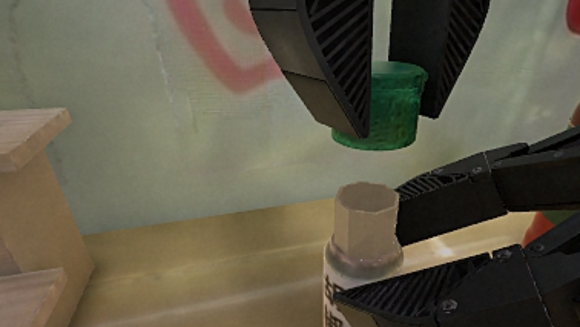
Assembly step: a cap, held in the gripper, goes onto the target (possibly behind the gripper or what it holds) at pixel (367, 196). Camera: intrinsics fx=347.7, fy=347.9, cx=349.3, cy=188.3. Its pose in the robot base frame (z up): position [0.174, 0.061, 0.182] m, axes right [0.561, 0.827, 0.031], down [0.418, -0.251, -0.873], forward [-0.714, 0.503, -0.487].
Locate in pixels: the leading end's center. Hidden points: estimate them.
[373, 135]
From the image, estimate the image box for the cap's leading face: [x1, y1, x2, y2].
[331, 123, 415, 151]
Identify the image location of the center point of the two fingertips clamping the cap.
[378, 119]
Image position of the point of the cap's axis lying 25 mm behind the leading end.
[376, 69]
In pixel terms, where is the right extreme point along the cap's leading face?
[415, 137]
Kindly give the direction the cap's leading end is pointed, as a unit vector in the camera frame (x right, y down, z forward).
[-0.02, 0.88, 0.47]
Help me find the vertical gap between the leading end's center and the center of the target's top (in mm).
25 mm
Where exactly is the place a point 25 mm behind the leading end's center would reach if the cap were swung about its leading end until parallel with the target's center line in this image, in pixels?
[377, 70]
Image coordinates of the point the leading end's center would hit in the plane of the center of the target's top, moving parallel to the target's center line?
[369, 192]
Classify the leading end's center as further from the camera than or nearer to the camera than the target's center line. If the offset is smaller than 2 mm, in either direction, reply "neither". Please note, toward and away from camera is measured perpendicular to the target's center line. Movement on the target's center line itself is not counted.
further
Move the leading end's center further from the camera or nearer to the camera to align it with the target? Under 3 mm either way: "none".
nearer
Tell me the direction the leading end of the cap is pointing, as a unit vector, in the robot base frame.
[0.03, 0.00, -1.00]
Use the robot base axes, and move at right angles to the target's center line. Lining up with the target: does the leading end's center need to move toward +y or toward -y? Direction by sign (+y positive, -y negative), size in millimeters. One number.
-3
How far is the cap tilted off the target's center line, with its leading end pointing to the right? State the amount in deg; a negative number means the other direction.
1
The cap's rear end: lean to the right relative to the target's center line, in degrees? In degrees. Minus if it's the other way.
-1
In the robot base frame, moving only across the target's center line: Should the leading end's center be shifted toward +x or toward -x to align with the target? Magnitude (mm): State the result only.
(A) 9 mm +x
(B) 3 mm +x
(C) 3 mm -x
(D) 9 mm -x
B
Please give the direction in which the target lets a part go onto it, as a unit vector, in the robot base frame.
[0.00, 0.00, -1.00]
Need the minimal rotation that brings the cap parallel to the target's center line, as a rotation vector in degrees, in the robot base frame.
[0, 1, 0]
